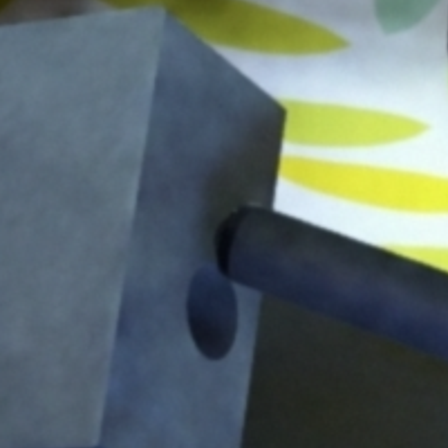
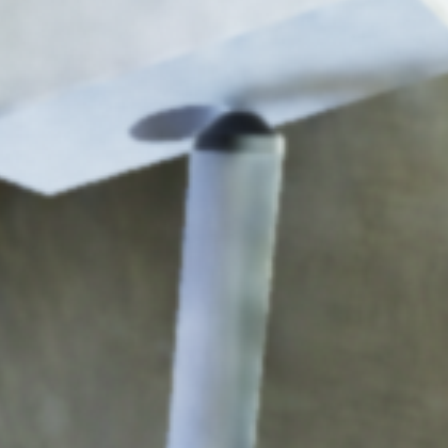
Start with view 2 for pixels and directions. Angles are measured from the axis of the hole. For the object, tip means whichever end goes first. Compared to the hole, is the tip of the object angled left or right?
Right.

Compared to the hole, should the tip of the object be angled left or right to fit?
Left.

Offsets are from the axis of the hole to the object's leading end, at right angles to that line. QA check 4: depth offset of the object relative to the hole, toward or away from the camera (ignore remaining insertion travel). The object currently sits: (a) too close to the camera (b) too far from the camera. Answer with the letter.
a

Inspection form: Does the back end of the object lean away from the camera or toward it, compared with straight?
The back end leans 19° away from the camera.

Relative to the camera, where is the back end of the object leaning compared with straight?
Away from the camera

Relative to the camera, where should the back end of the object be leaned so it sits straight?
Toward the camera

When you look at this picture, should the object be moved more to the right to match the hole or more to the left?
left

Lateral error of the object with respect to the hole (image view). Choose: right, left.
Right
